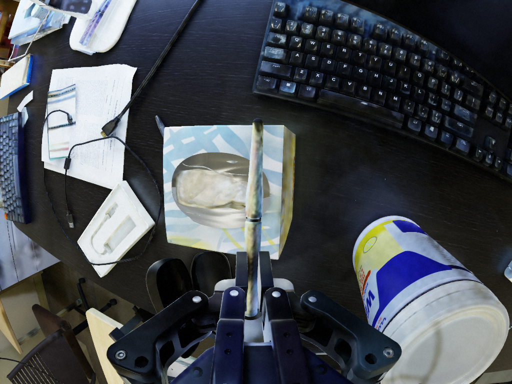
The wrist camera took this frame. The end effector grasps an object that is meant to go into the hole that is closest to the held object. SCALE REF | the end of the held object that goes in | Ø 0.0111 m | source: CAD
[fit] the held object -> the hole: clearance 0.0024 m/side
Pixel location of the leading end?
(249, 313)
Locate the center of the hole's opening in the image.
(252, 313)
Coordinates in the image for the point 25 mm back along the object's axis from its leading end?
(250, 285)
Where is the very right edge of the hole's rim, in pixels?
(262, 312)
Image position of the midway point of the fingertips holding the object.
(251, 263)
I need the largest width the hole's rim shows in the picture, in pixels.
21 px
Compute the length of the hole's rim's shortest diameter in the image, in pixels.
12 px
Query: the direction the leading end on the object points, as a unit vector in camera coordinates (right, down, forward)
[-0.04, 0.99, 0.14]
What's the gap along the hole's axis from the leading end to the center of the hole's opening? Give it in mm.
1.1 mm
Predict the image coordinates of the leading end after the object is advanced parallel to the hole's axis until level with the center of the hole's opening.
(250, 314)
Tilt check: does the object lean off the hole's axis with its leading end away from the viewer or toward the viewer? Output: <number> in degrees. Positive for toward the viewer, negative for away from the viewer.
-1
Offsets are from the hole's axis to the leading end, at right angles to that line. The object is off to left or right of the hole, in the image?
Left
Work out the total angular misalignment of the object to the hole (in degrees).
10°
